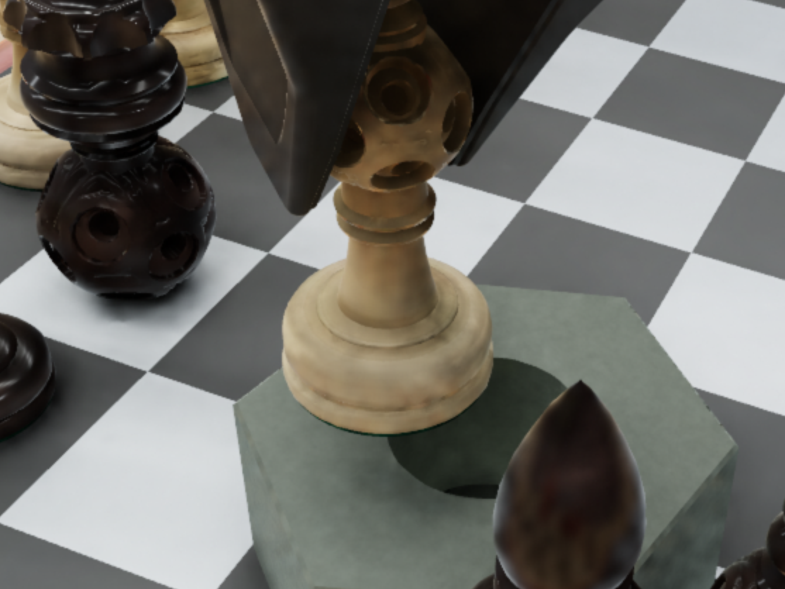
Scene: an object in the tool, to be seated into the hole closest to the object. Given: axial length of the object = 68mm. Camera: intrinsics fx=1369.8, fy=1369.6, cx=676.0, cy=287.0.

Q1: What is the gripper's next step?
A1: Shift the object 14 mm right and 4 mm farther from the camera. Then guide it straight in.
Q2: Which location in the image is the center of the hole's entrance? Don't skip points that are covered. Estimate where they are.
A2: [488, 423]
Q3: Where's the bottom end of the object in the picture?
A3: [390, 366]
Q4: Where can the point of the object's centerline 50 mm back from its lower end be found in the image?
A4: [379, 46]
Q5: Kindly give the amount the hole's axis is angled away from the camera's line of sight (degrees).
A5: 45°
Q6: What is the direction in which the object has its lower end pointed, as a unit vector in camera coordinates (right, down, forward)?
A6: [-0.10, 0.77, 0.62]
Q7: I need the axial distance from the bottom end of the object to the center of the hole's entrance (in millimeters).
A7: 16 mm
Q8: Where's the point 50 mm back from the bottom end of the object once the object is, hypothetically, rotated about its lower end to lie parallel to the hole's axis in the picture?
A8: [376, 47]
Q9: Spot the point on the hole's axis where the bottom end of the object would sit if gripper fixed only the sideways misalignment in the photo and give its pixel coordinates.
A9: [489, 344]
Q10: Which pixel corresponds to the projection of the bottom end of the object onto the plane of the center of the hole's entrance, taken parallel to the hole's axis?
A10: [394, 446]
